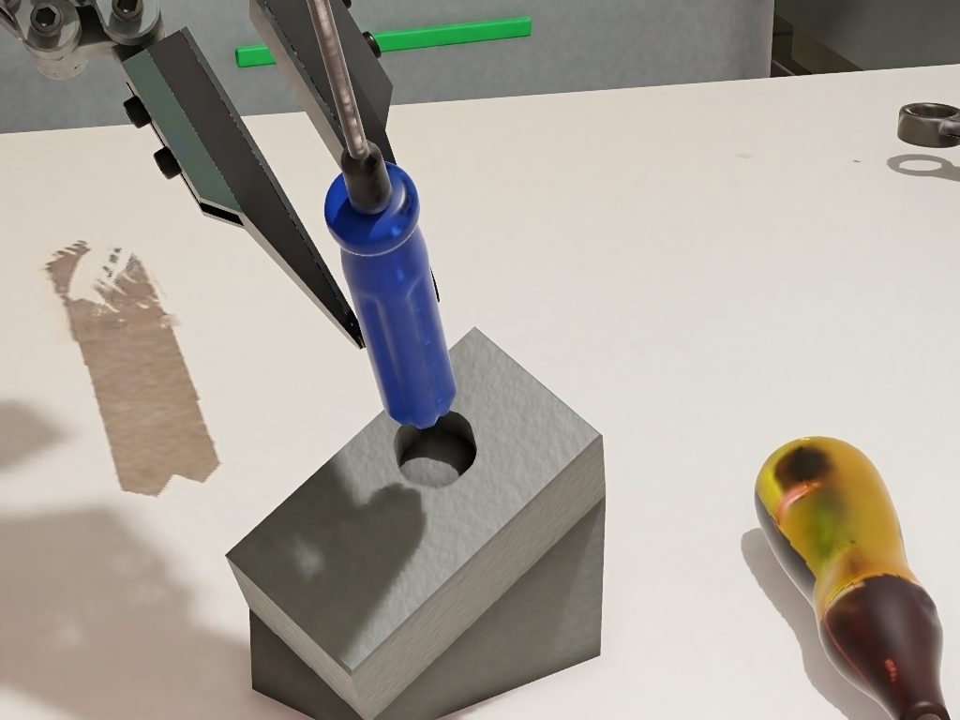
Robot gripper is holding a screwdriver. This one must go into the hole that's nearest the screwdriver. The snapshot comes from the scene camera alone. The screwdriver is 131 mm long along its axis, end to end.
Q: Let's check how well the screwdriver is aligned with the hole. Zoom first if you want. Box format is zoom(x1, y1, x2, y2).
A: zoom(260, 200, 570, 510)
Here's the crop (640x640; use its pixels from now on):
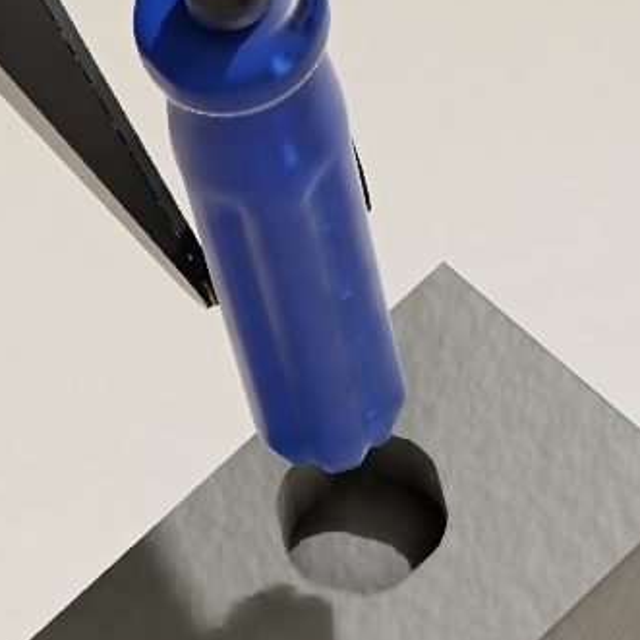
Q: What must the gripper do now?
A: Tilt the screwdriver's tail end 3° toward the camera, pivoting on its leading end. Then slide it straight in.
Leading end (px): [335, 421]
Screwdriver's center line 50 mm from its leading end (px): [253, 110]
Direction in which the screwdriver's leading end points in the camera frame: [0.10, 0.50, 0.86]
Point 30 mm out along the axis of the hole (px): [328, 360]
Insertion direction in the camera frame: [0.07, 0.46, 0.89]
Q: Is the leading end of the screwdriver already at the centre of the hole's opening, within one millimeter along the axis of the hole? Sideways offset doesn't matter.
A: No
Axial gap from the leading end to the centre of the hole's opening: 19.6 mm
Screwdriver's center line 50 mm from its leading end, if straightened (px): [272, 136]
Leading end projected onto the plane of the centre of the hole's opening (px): [355, 517]
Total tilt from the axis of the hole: 3°
